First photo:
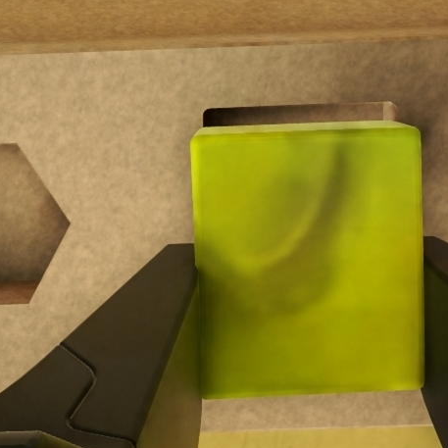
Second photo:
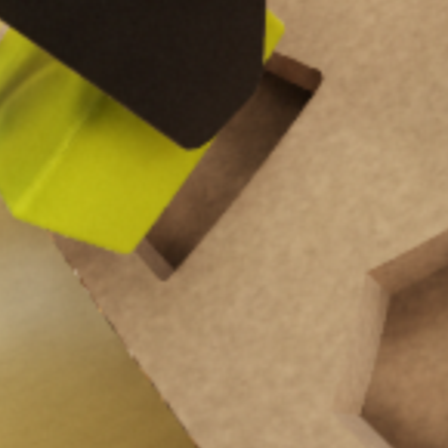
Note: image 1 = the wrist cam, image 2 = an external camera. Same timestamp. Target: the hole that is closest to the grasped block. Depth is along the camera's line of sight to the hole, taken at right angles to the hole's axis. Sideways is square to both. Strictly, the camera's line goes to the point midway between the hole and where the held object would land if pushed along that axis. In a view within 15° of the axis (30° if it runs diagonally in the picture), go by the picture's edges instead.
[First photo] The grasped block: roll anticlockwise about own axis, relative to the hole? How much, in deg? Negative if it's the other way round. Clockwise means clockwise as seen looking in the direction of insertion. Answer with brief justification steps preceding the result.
Across its leading end, its midline runs from (198, 241) to (395, 234)
Matched to the hole, that would run from (198, 241) to (395, 234)
So it's rolled about 0°
Final answer: 0
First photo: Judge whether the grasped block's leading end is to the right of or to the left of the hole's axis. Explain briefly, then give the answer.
Leading end at (297, 237), hole at (301, 215)
Gap along the axis ≈ 9.9 mm
Pushed straight in, it lands at (290, 218)
Its miss has a component of 11.5 px to the left
Scale that way ≈ 6.69 px/mm
Offset = 11.5 / 6.69 = 1.7 mm
Final answer: Left
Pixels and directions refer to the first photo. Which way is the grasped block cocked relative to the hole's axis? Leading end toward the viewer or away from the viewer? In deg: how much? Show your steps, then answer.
Leading end at (297, 237)
10 mm back along its center line: (306, 255)
If it were straight, that would be at (305, 261)
The difference has a component of 5.1 px toward the viewer
At about 7.56 px/mm, that's 5.1 / 7.56 = 0.7 mm
Its back end leans asin(0.7 / 10) = 4° that way, so its leading end points away from the viewer
Final answer: 4 degrees away
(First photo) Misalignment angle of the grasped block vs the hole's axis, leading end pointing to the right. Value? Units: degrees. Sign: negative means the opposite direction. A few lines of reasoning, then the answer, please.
Leading end at (297, 237)
10 mm back along its center line: (306, 255)
If it were straight, that would be at (305, 261)
The difference has a component of 3.0 px to the right
At about 7.91 px/mm, that's 3.0 / 7.91 = 0.4 mm
Its back end leans asin(0.4 / 10) = 2° that way, so its leading end points to the left
Final answer: -2
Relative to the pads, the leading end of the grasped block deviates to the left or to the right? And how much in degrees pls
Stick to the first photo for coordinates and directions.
0 degrees
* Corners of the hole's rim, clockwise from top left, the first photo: (200, 107), (398, 100), (397, 318), (208, 324)
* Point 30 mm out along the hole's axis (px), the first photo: (330, 286)
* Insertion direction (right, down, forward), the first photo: [0.01, -0.17, 0.98]
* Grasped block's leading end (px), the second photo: (153, 103)
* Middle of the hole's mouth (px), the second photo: (186, 134)
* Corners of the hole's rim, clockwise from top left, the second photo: (197, 16), (327, 74), (163, 286), (72, 178)
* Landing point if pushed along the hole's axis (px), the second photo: (194, 137)
